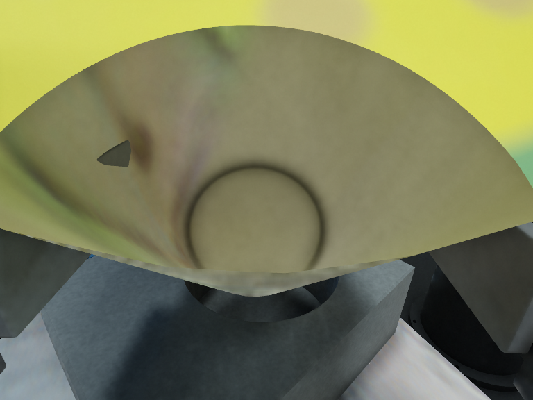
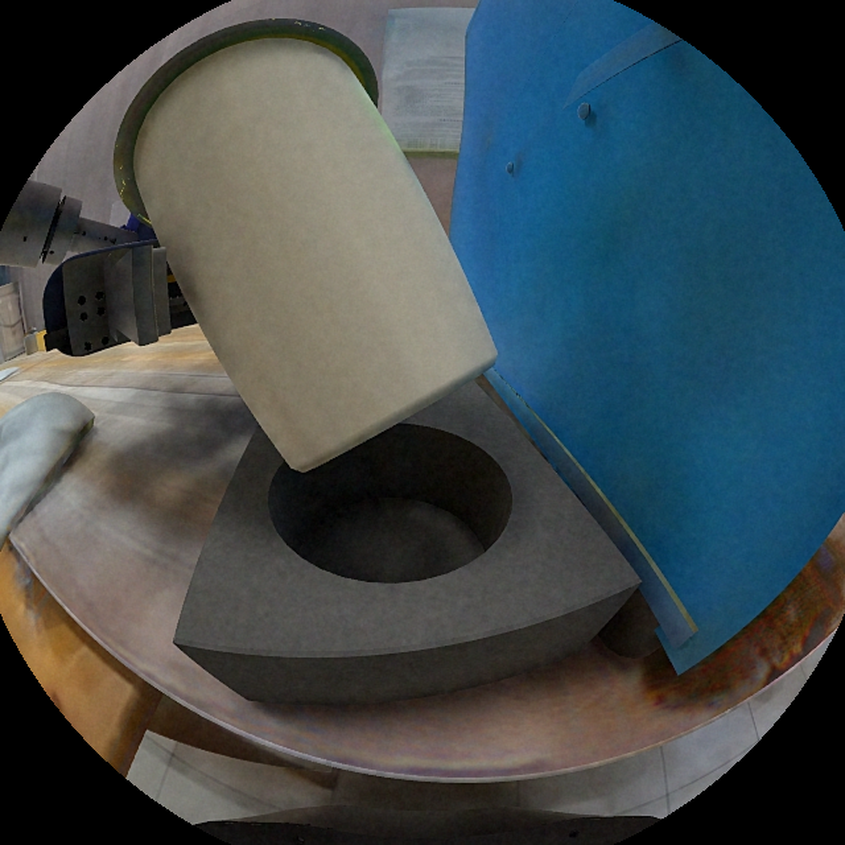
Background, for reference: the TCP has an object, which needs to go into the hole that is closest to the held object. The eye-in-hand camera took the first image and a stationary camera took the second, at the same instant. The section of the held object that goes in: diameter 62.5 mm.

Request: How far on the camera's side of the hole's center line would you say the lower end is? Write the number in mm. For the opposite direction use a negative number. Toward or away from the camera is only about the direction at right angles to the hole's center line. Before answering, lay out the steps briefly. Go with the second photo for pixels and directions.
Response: The second photo: lower end at (397, 416), hole at (389, 479)
The first photo: lower end at (255, 224), hole at (261, 260)
Let g be the gap along the axis, d the offset away from the second photo's camera, and s the offset to the right in the second photo
s ≈ 1.9 mm
In the second photo it looks 14.8 mm out along the axis: 0.79 g + 0.62 d - 0.01 s = 14.8
In the first photo it looks 13.7 mm out along the axis: 0.79 g - 0.38 d + 0.49 s = 13.7
Solving: g = 17.1 mm, d = 2.0 mm
Answer: -2.0

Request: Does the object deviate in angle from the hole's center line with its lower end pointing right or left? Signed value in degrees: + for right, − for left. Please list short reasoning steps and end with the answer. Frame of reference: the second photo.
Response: Lower end at (397, 416)
50 mm back along its center line: (306, 249)
If it were straight, that would be at (405, 192)
The difference has a component of 107.4 px left
At about 4.33 px/mm, that's 107.4 / 4.33 = 24.8 mm
Its tail end leans asin(24.8 / 50) = 30° that way, so its lower end points right
Answer: +30

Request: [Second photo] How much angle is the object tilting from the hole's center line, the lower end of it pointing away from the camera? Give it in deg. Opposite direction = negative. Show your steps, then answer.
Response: If it were straight, the object would be seen about 63° from end-on
It's seen about 88° from end-on
Its tail end leans 88 - 63 = 25° away from the camera, so its lower end points toward the camera
Answer: -25
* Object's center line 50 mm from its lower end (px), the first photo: (256, 153)
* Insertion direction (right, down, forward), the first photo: [-0.03, 0.89, 0.46]
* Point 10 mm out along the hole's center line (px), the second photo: (389, 447)
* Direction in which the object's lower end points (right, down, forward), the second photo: [0.48, 0.87, 0.09]
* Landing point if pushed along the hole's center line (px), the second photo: (397, 475)
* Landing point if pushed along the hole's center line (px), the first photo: (254, 260)
